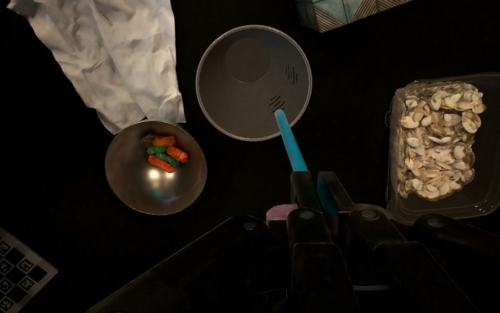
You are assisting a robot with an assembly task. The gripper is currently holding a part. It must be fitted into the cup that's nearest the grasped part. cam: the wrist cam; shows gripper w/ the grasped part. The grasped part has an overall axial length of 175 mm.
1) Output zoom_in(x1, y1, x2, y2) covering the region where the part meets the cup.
zoom_in(130, 10, 360, 240)
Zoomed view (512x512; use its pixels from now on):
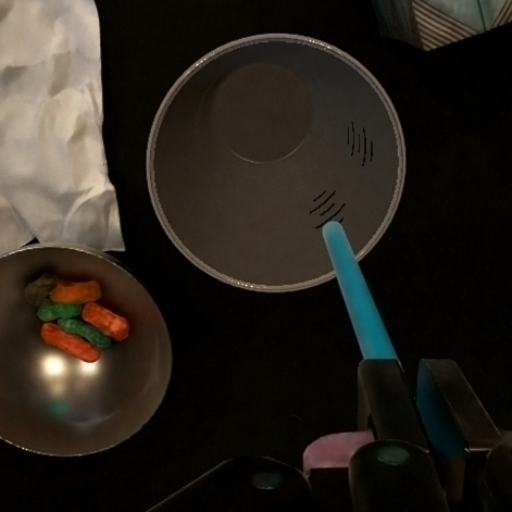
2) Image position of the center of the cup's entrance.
(276, 169)
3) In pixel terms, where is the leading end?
(332, 230)
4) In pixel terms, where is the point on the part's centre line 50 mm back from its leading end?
(349, 275)
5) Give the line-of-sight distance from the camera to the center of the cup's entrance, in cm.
33.8 cm
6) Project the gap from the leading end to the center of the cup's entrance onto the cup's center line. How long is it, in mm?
Can't tell exactly from nearly end-on: about 12 to 47 mm. A look from the side would help.
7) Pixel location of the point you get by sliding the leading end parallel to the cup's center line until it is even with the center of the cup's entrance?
(321, 204)
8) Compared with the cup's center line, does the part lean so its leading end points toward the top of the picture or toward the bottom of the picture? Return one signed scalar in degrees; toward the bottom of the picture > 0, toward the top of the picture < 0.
-1
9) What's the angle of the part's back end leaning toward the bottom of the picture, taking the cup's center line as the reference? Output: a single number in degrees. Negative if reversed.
1
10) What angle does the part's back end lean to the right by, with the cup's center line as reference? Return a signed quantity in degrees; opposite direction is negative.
0
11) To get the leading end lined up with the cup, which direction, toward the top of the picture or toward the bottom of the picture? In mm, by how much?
Up, 13.5 mm
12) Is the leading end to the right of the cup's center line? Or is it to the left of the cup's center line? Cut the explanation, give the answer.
Right
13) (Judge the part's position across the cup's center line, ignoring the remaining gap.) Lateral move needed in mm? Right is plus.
-17.3 mm
